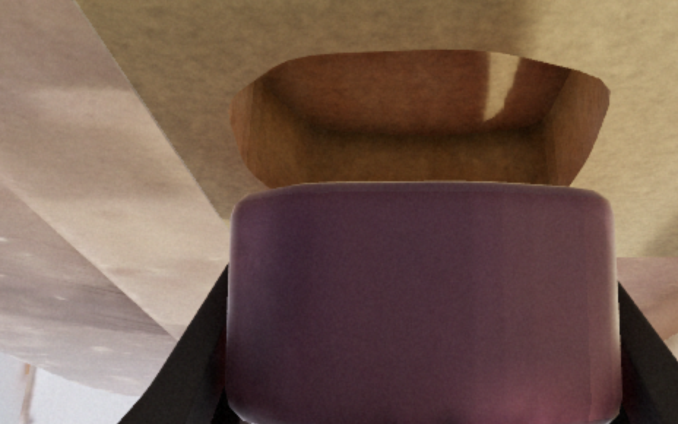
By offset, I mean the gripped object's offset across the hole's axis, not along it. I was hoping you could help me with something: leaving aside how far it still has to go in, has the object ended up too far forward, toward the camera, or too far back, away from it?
back
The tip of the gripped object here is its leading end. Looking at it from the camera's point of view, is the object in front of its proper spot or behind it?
behind
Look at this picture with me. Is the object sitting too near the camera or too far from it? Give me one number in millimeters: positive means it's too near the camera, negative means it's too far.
-3.9 mm
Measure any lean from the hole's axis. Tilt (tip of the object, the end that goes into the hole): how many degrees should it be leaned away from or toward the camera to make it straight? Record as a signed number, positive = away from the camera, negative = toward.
16°
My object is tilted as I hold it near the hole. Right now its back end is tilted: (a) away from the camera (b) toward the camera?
a
